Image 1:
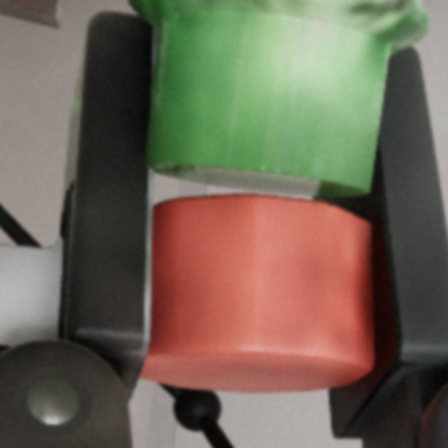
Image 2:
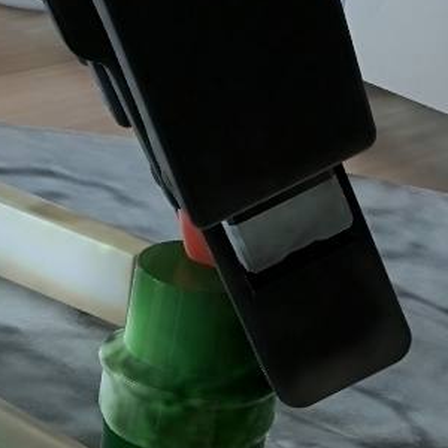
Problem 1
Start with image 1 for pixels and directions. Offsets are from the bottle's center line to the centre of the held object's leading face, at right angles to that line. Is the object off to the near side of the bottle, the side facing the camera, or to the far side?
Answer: far
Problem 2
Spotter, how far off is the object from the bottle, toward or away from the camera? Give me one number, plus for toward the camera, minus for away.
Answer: -8.8 mm
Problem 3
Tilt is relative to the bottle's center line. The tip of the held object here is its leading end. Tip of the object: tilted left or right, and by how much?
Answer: Left by 5°
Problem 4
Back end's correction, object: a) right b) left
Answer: b
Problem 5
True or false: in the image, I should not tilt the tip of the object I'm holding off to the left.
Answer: True
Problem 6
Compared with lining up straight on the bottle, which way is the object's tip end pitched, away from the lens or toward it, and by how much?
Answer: Away from the lens, 14°
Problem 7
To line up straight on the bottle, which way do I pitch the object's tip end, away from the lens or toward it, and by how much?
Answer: Toward the lens, 14°
